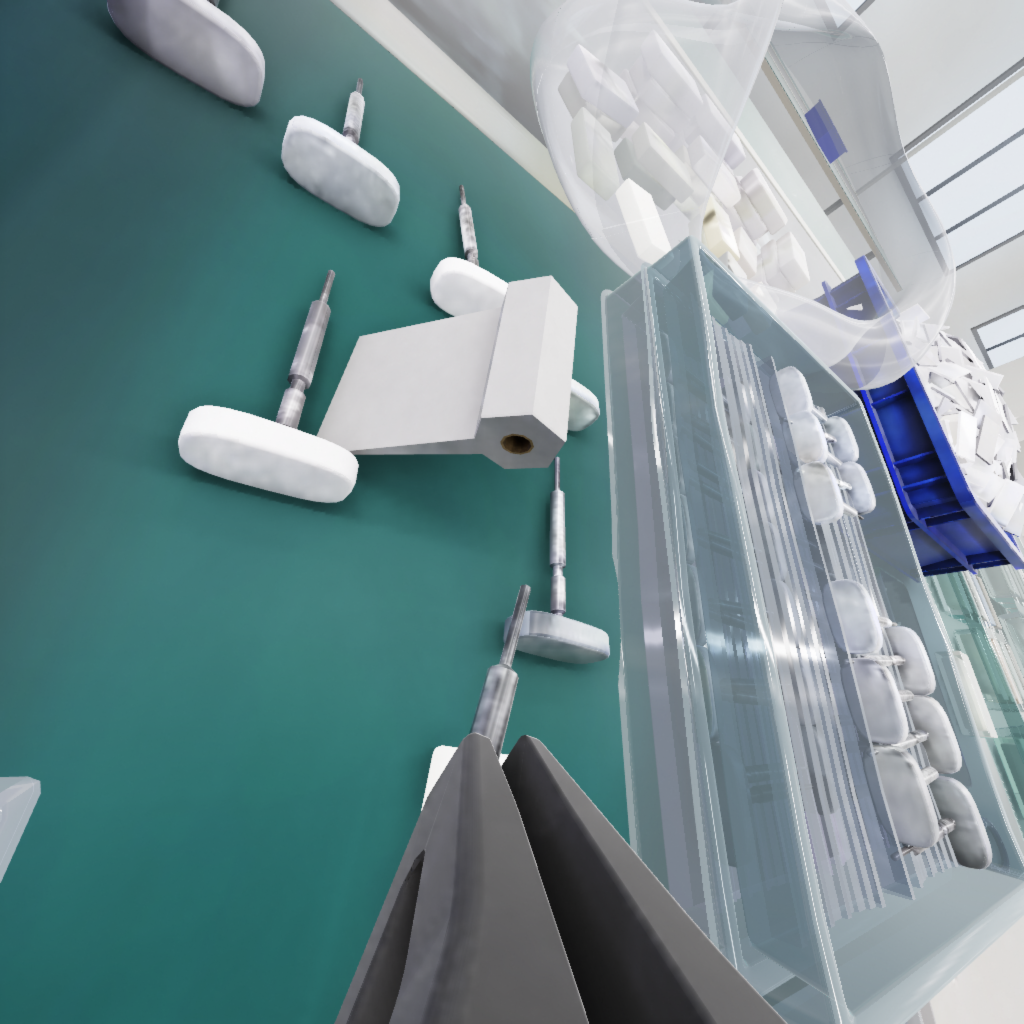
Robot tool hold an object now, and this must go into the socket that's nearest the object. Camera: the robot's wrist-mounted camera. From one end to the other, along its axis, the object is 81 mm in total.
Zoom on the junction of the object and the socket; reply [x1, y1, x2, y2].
[330, 390, 800, 860]
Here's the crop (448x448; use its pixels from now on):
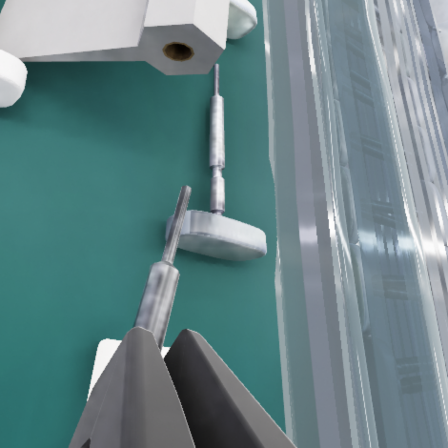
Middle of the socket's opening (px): [178, 51]
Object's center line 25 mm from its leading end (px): [156, 301]
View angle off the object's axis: 59°
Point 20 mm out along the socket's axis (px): [167, 122]
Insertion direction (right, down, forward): [0.13, -0.88, 0.46]
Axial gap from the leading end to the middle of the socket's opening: 33.1 mm
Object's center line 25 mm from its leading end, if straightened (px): [172, 310]
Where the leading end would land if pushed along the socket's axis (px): [201, 65]
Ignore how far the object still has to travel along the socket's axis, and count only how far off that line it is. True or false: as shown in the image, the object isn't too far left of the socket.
True
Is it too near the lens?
No
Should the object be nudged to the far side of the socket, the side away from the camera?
No
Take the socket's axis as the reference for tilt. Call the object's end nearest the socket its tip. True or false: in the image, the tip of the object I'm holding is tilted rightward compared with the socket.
True
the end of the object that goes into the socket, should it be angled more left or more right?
left
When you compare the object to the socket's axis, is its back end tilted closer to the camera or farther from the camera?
Closer
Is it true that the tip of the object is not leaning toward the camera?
Yes
